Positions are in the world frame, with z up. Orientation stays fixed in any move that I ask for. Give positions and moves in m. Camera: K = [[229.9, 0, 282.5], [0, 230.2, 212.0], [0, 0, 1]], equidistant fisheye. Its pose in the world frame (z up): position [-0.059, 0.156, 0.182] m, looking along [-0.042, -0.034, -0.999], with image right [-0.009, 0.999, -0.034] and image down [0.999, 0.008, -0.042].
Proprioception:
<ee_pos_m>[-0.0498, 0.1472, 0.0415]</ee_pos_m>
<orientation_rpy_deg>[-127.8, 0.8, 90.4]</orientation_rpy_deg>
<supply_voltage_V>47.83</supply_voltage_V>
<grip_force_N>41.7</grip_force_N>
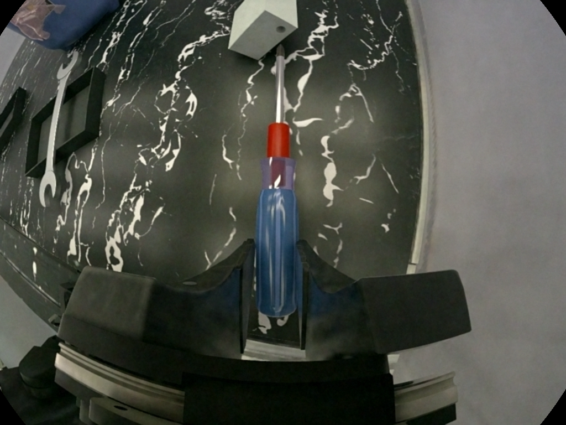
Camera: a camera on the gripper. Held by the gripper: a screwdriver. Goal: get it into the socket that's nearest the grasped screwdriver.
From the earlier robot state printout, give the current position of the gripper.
[-0.0498, 0.1472, 0.0415]
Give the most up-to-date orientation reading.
[-127.8, 0.8, 90.4]
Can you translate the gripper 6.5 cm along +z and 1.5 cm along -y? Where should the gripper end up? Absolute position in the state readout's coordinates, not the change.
[-0.0498, 0.1322, 0.1065]
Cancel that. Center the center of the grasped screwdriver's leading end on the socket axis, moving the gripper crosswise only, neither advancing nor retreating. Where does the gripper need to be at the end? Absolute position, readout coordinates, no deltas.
[-0.0498, 0.1475, 0.0468]
